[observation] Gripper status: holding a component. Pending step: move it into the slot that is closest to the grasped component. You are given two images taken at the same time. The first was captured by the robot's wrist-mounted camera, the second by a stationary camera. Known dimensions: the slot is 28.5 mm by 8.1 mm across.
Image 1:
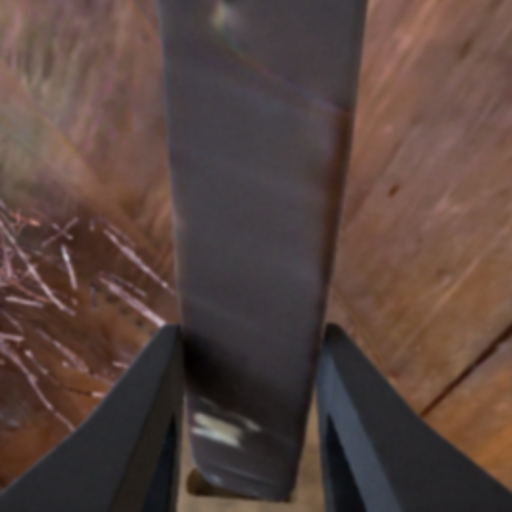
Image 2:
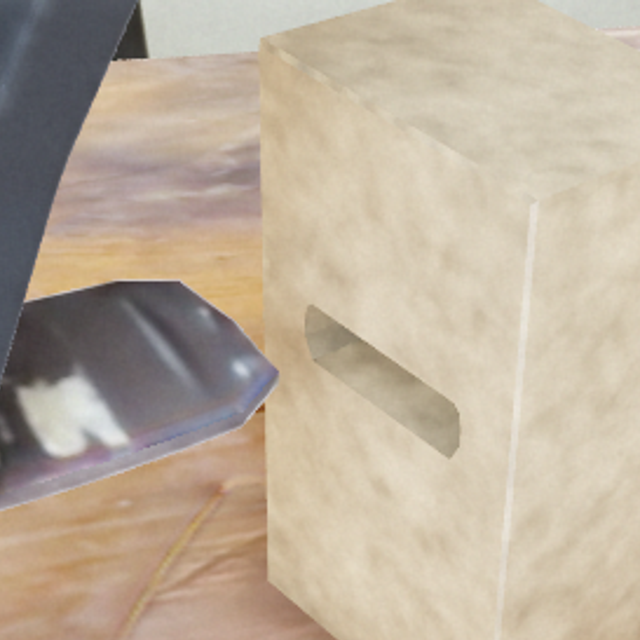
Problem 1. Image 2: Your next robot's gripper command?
Tilt the component's back end 4.8° down in the image and 4.0° away from the camera, pivoting on its leading end. Roll it 13.2° counterclockwise, as seen from its back end. Move the component 10 mm down in the image and 8 mm away from the camera. Then guide it straight in.
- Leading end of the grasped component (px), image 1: x=241, y=488
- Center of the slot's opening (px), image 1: x=242, y=484
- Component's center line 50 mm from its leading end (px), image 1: x=245, y=346
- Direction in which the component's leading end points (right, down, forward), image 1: [-0.01, 0.74, 0.67]
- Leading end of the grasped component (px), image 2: x=244, y=339
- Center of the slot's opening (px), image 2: x=379, y=380
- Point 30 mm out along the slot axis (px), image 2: x=161, y=476
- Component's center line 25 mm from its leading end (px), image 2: x=33, y=399
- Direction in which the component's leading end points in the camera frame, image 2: [0.70, -0.28, 0.66]
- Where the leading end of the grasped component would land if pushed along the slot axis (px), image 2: x=380, y=284
